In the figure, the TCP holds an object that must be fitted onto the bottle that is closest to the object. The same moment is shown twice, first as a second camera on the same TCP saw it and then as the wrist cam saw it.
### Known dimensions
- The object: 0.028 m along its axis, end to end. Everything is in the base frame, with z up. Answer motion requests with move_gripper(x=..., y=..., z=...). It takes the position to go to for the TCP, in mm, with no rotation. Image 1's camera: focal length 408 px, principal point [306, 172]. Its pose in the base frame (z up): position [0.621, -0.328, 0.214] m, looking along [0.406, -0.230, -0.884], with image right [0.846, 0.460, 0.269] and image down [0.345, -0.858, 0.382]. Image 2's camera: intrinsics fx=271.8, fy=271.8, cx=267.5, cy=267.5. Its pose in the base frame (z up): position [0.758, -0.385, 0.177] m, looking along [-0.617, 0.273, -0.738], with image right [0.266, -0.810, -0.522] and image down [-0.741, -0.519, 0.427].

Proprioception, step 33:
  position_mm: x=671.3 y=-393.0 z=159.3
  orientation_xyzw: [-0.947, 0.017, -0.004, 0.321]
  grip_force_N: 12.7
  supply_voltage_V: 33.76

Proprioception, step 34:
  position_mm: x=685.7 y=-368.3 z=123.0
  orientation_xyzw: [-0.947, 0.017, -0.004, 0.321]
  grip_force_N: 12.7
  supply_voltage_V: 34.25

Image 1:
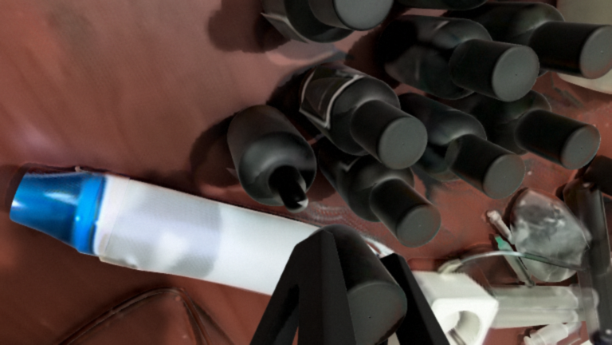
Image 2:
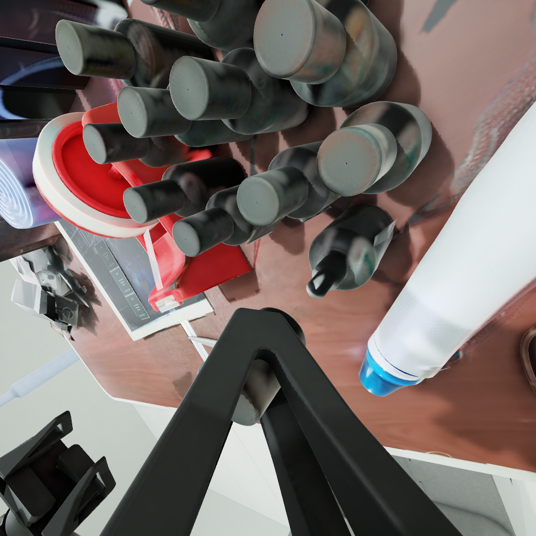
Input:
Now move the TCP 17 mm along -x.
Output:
move_gripper(x=668.7, y=-368.3, z=123.0)
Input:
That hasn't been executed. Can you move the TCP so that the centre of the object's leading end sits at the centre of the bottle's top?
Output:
move_gripper(x=683.4, y=-368.6, z=89.7)
